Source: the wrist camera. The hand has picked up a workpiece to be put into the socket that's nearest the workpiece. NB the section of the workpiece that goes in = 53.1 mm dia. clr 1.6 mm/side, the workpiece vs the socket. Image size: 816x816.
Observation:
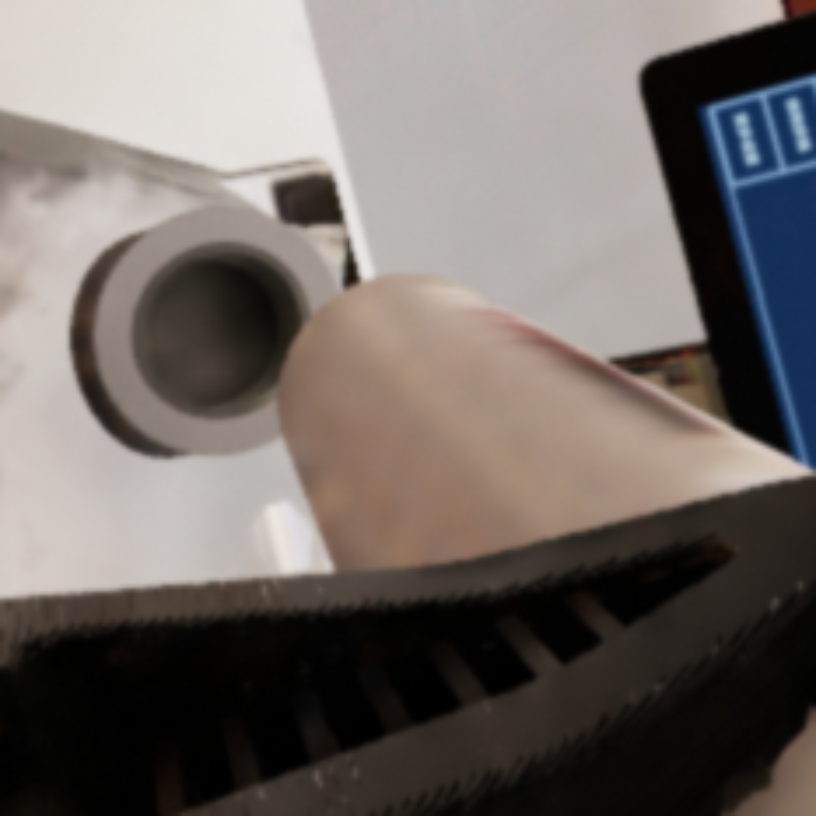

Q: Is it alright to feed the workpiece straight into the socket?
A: No. Tilt the workpiece's back end 9.6° right and 10.1° up in the image, pivoting on its leading end. Shift the workpiece 1.1 cm right and 2.4 cm up in the image. Then push it straight in.
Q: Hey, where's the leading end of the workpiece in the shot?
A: (401, 391)
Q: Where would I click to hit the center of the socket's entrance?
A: (223, 329)
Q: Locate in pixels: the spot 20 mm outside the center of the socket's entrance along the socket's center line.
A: (236, 326)
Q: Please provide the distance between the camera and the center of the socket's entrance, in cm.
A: 56.3 cm
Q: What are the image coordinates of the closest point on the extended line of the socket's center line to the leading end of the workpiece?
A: (452, 284)
